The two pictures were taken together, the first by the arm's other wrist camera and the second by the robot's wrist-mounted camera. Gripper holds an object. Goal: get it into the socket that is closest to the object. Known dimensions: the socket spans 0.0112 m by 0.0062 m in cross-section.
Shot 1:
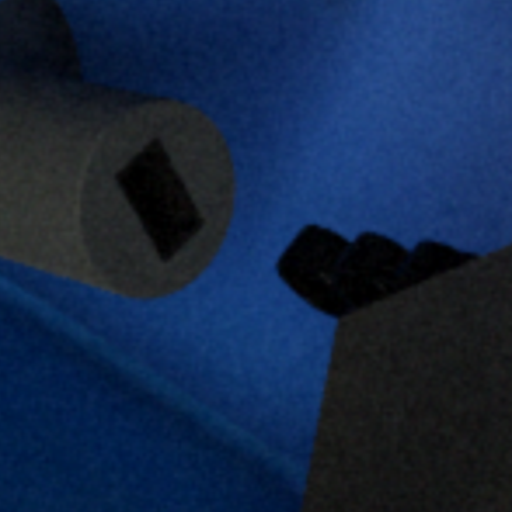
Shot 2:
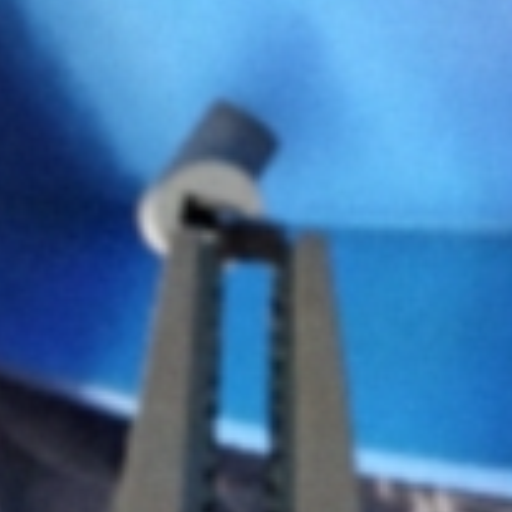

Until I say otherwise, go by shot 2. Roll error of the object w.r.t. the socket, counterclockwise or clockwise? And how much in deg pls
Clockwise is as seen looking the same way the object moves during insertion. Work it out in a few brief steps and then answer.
Across its leading end, its midline runs from (228, 225) to (267, 229)
Matched to the socket, that would run from (229, 222) to (267, 232)
So it's rolled about 9° counterclockwise
So: Counterclockwise, 9 degrees
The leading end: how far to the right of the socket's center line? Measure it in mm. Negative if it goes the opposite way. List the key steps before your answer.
Leading end at (248, 227), socket at (210, 216)
Gap along the axis ≈ 20.2 mm
Pushed straight in, it lands at (230, 225)
Its miss has a component of 19.9 px right
Scale that way ≈ 4.93 px/mm
Offset = 19.9 / 4.93 = 4.0 mm
So: 4.0
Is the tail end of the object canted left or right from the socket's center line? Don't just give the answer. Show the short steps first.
Leading end at (248, 227)
50 mm back along its center line: (249, 237)
If it were straight, that would be at (318, 236)
The difference has a component of 67.9 px left
At about 7.83 px/mm, that's 67.9 / 7.83 = 8.7 mm
Its tail end leans asin(8.7 / 50) = 10° that way, so its leading end points right
So: Left
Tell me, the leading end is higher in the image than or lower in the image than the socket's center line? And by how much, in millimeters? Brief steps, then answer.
Leading end at (248, 227), socket at (210, 216)
Gap along the axis ≈ 20.2 mm
Pushed straight in, it lands at (230, 225)
Its miss has a component of 8.7 px toward the bottom of the picture
Scale that way ≈ 4.85 px/mm
Offset = 8.7 / 4.85 = 1.8 mm
So: Lower, 1.8 mm
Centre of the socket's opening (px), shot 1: (160, 200)
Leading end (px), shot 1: (299, 267)
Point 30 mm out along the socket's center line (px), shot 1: (355, 250)
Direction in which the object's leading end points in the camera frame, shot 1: [-0.65, -0.13, 0.75]
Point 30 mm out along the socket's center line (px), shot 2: (234, 218)
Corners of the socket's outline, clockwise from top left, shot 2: (188, 194), (241, 209), (232, 238), (179, 223)
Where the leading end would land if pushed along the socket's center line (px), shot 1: (173, 233)
